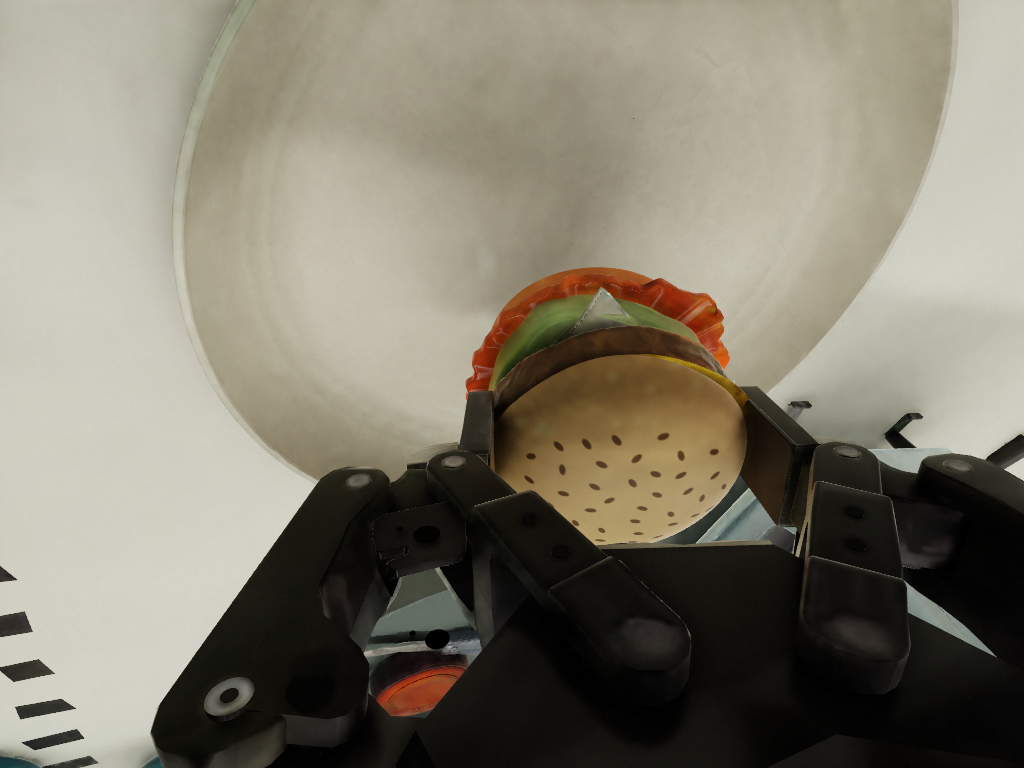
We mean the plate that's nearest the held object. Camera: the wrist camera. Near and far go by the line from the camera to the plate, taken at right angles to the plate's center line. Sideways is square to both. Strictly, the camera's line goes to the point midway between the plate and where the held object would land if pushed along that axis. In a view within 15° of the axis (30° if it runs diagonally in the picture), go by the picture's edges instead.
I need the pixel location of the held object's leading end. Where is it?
[591, 354]
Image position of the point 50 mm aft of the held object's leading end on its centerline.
[614, 471]
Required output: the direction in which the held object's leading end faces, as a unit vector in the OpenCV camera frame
[-0.02, -0.67, 0.74]
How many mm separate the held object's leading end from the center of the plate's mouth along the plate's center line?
12.8 mm
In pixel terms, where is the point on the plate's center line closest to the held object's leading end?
[619, 318]
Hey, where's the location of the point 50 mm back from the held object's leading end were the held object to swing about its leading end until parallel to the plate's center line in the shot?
[664, 471]
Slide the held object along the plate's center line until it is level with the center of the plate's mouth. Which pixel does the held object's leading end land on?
[576, 330]
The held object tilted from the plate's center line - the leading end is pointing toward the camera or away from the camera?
away
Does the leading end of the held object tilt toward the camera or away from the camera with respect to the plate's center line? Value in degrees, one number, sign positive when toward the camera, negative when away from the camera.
-12
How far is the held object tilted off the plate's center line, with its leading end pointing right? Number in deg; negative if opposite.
13
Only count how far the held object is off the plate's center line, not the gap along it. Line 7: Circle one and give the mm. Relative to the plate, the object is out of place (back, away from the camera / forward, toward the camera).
Back, away from the camera, 7.0 mm
